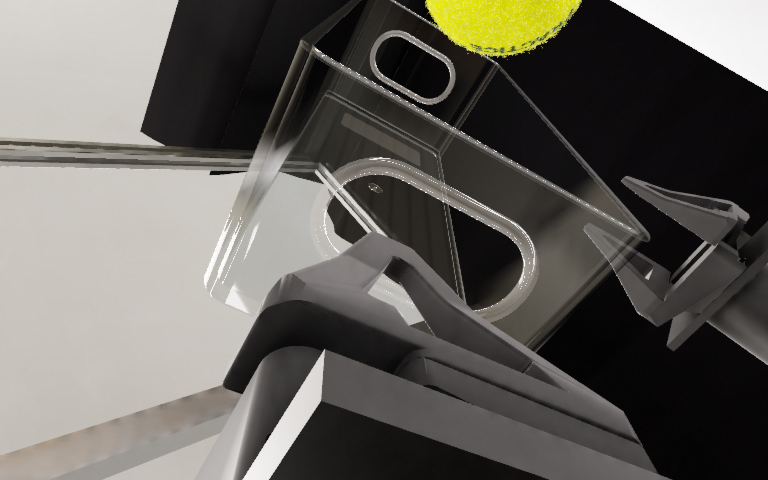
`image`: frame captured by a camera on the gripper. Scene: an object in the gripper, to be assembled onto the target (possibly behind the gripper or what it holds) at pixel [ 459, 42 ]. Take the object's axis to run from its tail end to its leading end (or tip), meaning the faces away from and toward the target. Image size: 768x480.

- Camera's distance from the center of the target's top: 24.3 cm
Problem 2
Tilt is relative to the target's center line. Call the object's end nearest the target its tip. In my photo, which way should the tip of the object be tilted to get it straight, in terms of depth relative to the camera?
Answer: Toward the camera
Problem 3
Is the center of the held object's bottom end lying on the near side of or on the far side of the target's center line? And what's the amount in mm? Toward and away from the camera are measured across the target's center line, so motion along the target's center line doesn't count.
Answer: Unclear from this view: somewhere between 10.0 mm to the near side and 4.0 mm to the far side. A closer look or another angle would help.
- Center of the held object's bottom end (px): (451, 57)
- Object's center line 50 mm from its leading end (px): (395, 154)
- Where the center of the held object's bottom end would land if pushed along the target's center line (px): (460, 42)
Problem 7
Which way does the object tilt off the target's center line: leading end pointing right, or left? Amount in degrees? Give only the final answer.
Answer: Right, 0.1 degrees
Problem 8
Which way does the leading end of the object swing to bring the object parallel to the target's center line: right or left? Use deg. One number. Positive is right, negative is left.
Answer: -0.1
